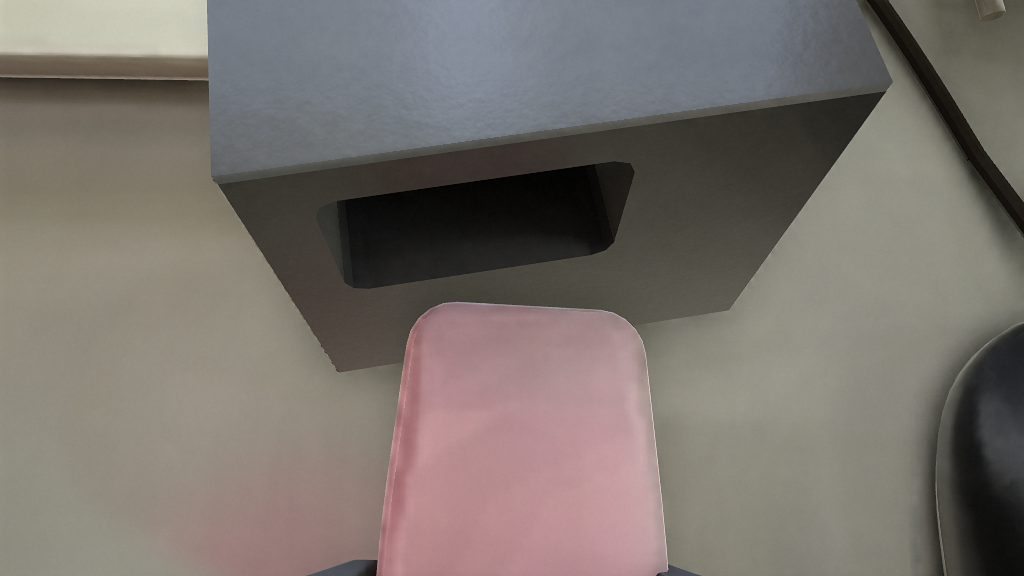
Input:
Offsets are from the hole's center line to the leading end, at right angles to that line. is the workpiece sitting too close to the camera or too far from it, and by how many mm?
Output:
too far from the camera, 6.2 mm
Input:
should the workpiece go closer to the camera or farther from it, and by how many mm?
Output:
closer to the camera, 6.2 mm
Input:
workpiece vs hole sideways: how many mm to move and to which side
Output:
2.2 mm, left
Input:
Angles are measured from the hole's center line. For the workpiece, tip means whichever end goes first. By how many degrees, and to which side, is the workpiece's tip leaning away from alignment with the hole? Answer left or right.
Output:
11 degrees, right
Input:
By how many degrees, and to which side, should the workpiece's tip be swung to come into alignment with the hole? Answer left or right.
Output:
11 degrees, left
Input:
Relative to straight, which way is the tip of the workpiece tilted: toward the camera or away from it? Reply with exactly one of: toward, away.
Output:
toward
